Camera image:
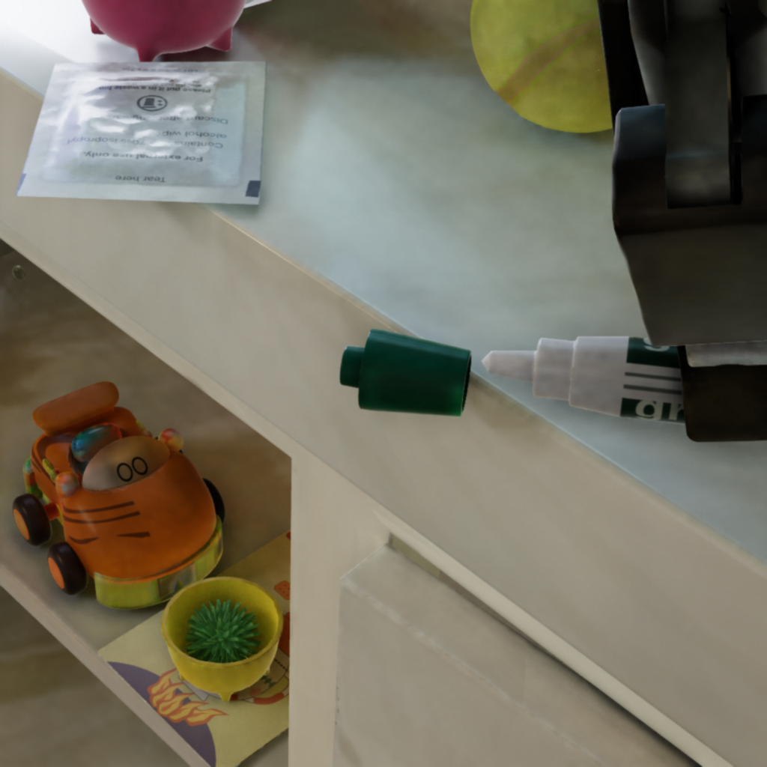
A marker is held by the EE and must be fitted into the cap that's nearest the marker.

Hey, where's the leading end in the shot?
(481, 360)
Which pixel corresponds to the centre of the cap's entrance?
(466, 383)
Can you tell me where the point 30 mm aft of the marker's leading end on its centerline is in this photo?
(619, 376)
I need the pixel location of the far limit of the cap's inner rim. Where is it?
(468, 383)
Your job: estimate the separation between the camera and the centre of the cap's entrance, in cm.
33.4 cm
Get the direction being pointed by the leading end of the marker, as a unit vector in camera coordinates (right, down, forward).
[-0.98, -0.11, 0.15]
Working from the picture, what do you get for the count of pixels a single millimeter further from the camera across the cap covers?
0.3
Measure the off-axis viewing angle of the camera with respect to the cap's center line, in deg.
86.3°
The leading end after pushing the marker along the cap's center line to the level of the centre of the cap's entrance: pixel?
(467, 358)
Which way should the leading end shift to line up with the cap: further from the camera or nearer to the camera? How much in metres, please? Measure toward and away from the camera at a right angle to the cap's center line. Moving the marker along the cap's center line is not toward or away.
Can't tell exactly from this view: somewhere between 0.000 m and 0.015 m further. A closer look or another angle would help.
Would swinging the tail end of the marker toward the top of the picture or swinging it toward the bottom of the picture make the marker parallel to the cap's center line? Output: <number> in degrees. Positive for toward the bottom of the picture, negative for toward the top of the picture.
2.2
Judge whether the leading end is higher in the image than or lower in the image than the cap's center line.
higher
